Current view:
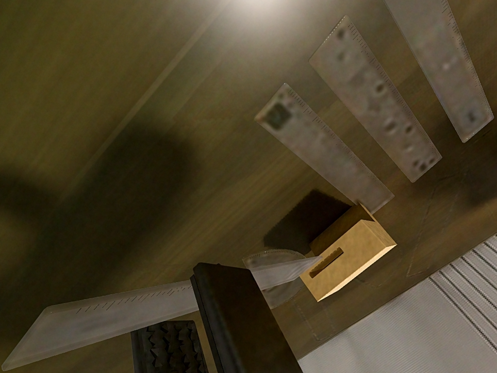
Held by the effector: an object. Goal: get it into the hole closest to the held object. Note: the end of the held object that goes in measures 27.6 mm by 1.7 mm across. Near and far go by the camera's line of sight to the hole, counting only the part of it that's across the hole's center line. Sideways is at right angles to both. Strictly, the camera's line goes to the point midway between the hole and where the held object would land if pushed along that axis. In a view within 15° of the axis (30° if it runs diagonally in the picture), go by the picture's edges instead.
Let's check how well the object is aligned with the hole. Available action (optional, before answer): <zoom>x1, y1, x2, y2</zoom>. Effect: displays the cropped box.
<zoom>230, 210, 380, 360</zoom>
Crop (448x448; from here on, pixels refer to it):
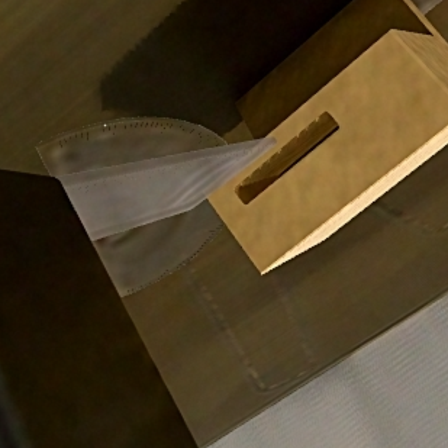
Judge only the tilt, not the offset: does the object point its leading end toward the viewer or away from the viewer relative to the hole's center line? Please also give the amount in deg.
Toward, 1°
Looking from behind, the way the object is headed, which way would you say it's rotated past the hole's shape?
Clockwise.
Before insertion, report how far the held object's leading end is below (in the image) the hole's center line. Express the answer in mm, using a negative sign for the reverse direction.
+0.2
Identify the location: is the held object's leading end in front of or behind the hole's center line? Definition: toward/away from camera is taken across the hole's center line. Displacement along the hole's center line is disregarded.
Behind
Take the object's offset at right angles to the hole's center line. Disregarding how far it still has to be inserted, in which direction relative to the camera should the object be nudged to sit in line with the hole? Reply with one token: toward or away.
toward
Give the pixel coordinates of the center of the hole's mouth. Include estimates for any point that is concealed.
[285, 159]
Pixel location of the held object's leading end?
[232, 173]
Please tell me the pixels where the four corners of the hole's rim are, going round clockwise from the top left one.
[232, 189], [326, 109], [341, 127], [245, 206]
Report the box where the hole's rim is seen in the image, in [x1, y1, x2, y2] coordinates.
[232, 109, 341, 206]
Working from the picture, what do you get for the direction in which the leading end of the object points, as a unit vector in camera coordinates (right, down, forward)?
[0.57, 0.13, 0.81]
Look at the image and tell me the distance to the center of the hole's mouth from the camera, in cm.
21.6 cm
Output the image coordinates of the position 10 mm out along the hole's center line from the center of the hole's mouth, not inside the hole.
[270, 162]
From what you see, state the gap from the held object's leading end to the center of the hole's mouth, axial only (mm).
14.9 mm
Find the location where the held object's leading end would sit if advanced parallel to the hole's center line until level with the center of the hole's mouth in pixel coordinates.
[255, 167]
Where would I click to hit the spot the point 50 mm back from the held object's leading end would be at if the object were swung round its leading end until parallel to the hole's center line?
[124, 201]
